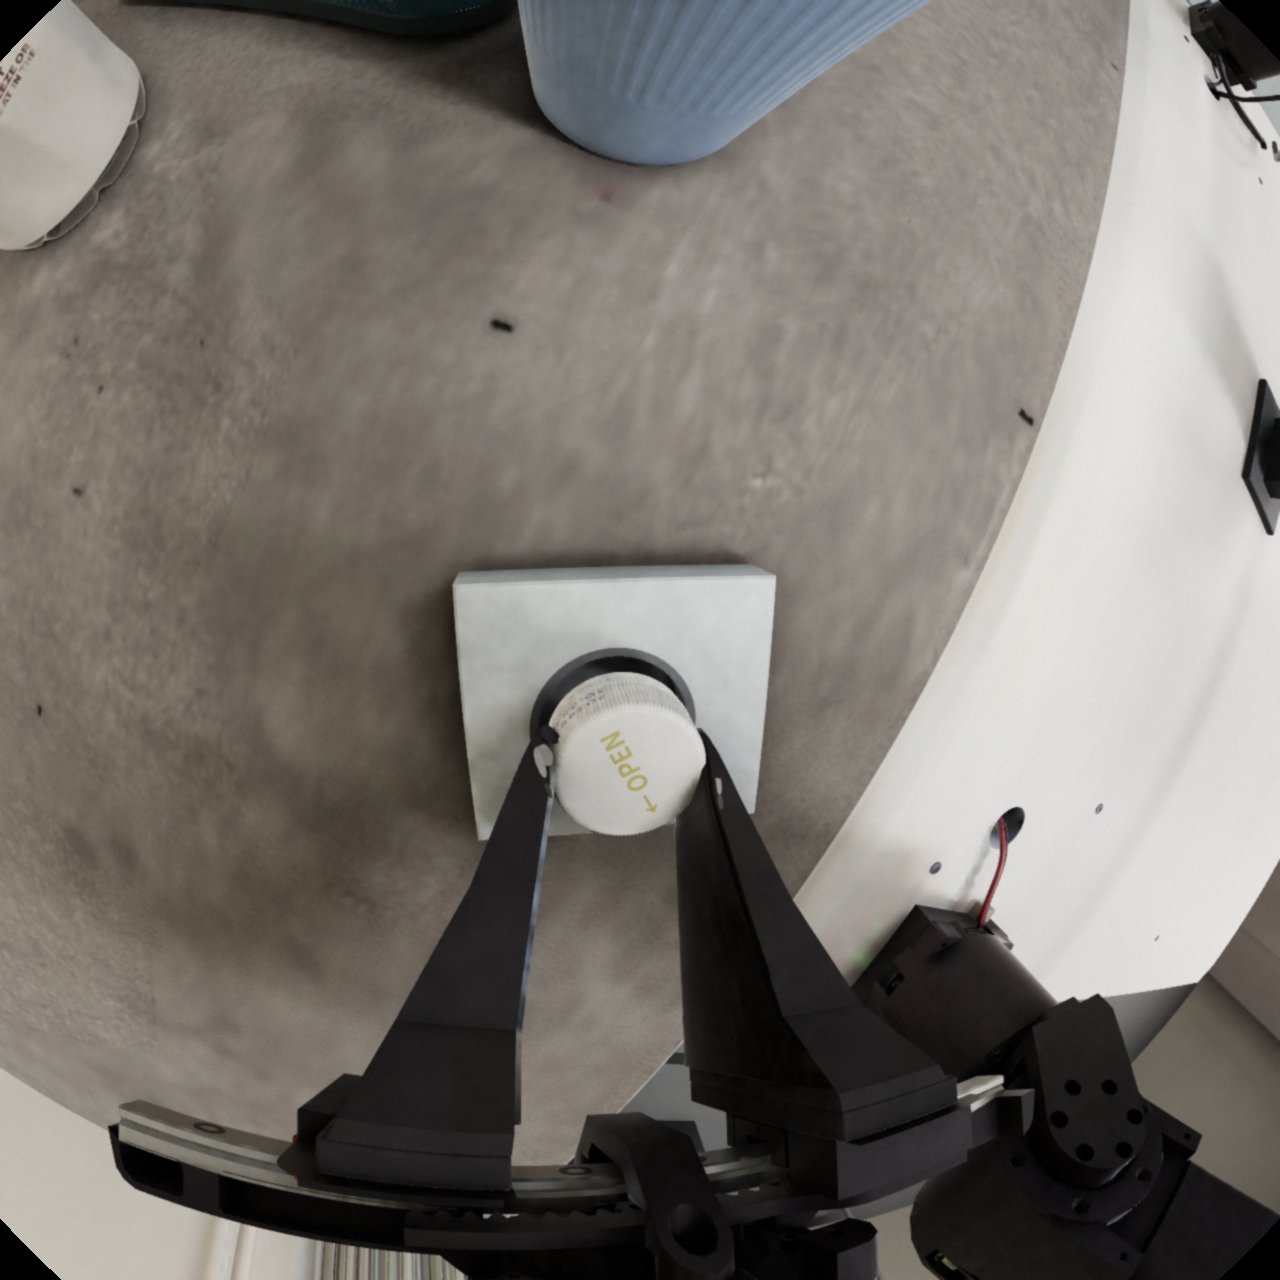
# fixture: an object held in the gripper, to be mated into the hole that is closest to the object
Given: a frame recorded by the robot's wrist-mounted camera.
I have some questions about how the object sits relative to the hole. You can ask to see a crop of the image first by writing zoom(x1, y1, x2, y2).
zoom(420, 580, 730, 890)
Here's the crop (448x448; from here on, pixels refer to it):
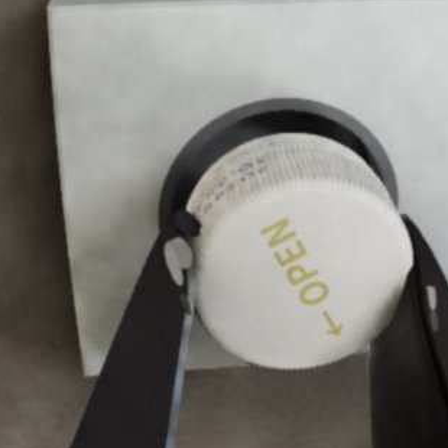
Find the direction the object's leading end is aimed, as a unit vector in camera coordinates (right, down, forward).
[-0.19, -0.33, 0.93]
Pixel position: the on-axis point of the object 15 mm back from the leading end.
(304, 282)
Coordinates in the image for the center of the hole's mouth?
(280, 214)
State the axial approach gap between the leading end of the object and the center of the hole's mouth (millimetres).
11.6 mm
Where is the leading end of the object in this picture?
(286, 227)
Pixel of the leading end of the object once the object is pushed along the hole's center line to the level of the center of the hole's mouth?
(273, 195)
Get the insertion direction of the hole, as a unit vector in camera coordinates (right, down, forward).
[-0.20, -0.28, 0.94]
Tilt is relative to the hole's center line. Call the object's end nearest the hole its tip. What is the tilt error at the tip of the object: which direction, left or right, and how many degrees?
Right, 1.9°
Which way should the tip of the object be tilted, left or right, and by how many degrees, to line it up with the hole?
Left, 1.9 degrees
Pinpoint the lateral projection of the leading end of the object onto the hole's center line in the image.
(294, 247)
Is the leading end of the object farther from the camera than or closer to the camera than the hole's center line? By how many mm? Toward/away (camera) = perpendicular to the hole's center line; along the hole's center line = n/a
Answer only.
Closer, 3.6 mm
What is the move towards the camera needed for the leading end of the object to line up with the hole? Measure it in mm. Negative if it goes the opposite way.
-3.6
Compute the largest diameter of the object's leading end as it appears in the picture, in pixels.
206 px
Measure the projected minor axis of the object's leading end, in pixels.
177 px
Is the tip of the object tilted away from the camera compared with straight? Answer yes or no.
no
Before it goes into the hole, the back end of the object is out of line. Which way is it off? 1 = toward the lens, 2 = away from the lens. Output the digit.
2
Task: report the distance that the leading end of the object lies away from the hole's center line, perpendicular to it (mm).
3.6 mm
